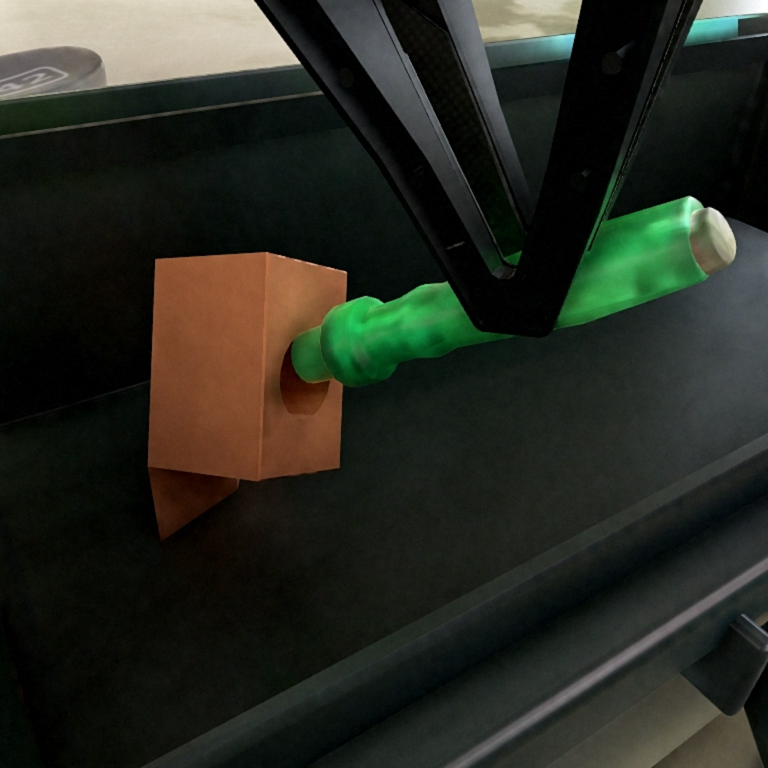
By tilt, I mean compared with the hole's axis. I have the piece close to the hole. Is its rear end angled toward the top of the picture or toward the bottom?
Top

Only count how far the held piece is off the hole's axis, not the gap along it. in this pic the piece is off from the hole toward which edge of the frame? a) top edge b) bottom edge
a

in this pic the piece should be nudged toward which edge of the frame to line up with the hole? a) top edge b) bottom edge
b

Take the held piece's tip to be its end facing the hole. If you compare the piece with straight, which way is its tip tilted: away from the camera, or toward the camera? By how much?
Away from the camera, 8 degrees

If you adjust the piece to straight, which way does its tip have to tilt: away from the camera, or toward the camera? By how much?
Toward the camera, 8 degrees

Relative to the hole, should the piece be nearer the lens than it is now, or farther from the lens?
Farther
